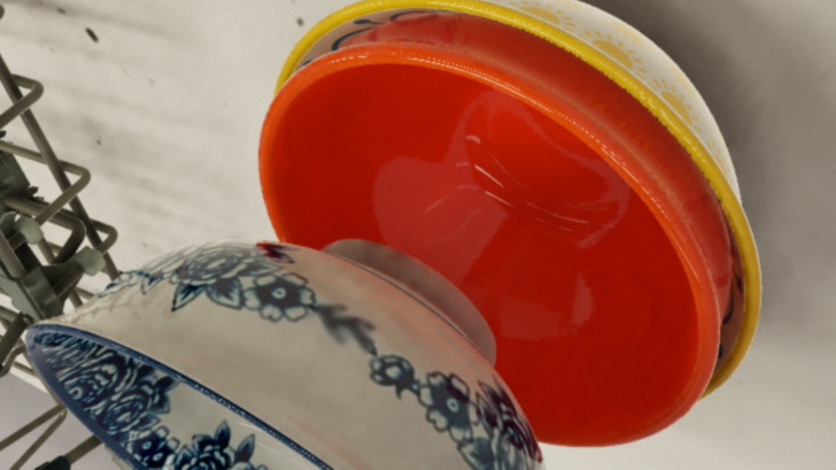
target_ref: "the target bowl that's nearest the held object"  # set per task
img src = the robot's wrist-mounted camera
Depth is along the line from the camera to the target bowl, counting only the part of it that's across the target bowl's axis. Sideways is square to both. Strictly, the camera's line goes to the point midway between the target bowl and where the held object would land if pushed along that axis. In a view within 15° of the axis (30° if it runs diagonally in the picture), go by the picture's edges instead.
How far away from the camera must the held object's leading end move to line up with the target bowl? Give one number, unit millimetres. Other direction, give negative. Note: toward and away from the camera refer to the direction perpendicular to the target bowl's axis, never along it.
-17.4
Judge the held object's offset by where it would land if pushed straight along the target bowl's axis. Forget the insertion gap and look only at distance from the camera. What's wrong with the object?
Too far from the camera.
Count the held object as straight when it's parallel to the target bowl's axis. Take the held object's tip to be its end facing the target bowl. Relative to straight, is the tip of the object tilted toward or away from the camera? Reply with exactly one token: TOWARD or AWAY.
TOWARD
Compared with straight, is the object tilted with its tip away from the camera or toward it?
It's tilted with its tip toward the camera.
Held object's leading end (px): [408, 305]
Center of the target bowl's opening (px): [460, 271]
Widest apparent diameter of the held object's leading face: 203 px
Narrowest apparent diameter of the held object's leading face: 86 px
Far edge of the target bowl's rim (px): [390, 364]
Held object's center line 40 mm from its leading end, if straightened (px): [311, 436]
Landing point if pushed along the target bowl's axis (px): [417, 293]
